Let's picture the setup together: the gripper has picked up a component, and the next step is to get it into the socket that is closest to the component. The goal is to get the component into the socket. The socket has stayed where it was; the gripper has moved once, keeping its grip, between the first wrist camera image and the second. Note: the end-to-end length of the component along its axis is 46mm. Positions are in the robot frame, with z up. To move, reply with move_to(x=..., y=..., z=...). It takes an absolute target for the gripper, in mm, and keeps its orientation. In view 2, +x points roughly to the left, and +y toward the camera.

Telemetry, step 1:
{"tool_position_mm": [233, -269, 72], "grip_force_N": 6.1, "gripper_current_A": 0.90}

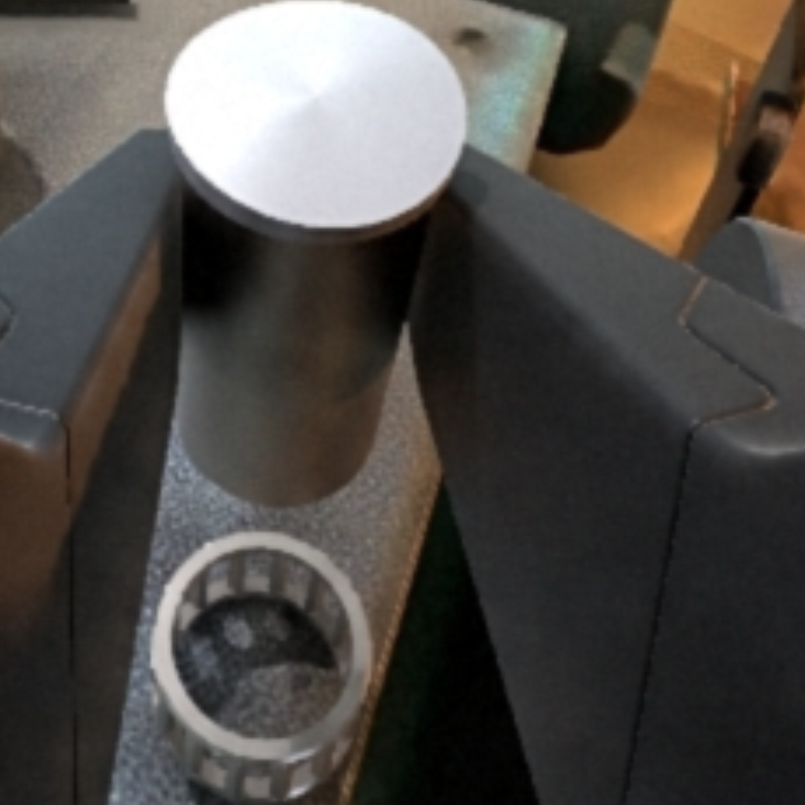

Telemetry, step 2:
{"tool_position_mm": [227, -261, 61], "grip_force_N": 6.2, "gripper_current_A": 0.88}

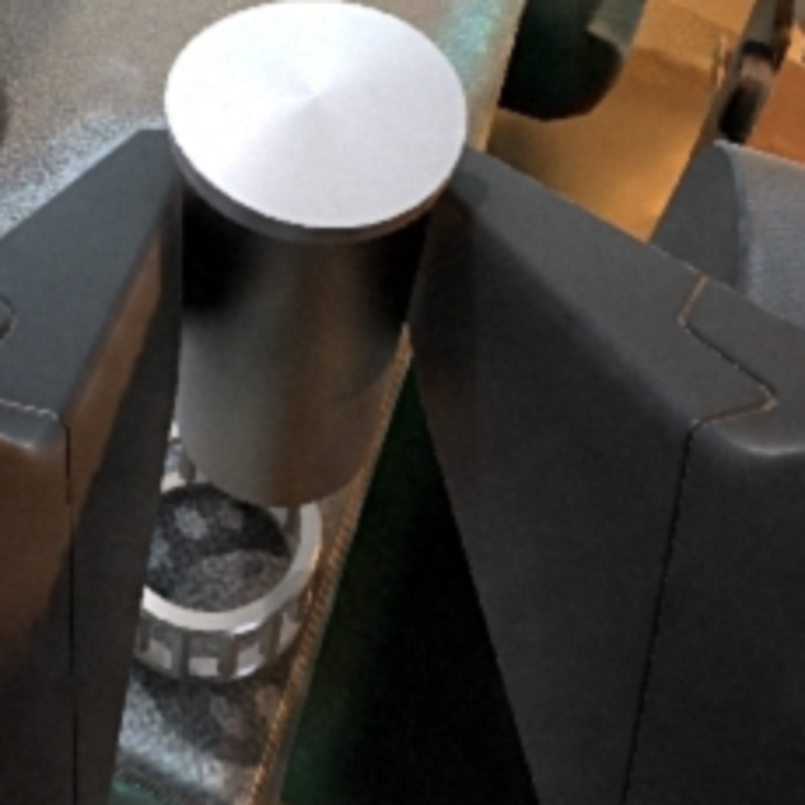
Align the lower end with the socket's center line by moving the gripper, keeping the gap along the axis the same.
move_to(x=233, y=-262, z=61)
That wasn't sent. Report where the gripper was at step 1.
[233, -269, 72]
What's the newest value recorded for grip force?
6.2 N
